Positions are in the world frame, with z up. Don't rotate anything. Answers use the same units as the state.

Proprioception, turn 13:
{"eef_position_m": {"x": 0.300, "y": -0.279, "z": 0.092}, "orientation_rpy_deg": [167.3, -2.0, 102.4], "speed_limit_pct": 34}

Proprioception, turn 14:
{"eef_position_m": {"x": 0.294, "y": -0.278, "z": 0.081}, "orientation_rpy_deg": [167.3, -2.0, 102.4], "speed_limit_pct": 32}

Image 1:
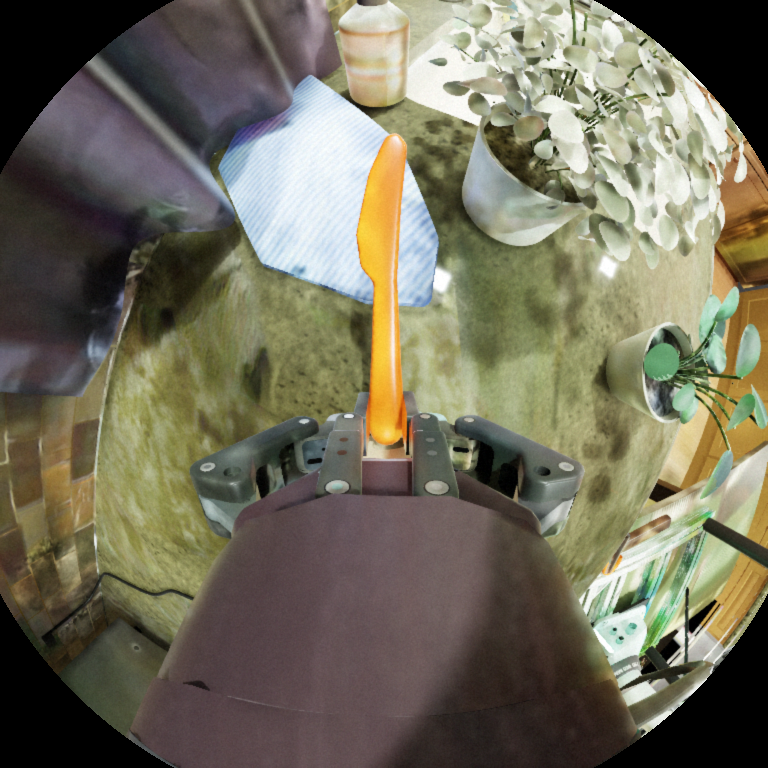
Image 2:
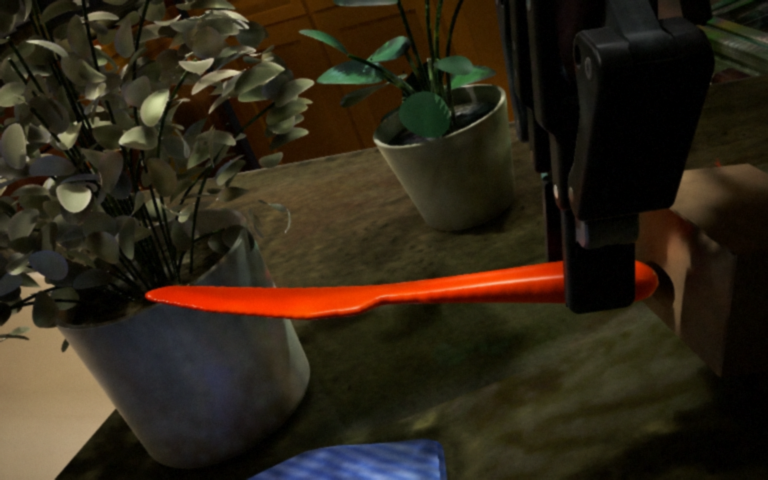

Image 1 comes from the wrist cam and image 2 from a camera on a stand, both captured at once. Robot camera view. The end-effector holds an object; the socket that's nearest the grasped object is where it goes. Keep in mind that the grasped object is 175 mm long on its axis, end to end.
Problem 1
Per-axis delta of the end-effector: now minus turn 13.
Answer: {"x": -0.006, "y": 0.001, "z": -0.011}

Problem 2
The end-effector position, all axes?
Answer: {"x": 0.294, "y": -0.278, "z": 0.081}

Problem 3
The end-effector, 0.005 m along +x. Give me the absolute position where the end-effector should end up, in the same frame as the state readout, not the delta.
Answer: {"x": 0.299, "y": -0.278, "z": 0.081}

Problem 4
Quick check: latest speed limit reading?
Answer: 32%
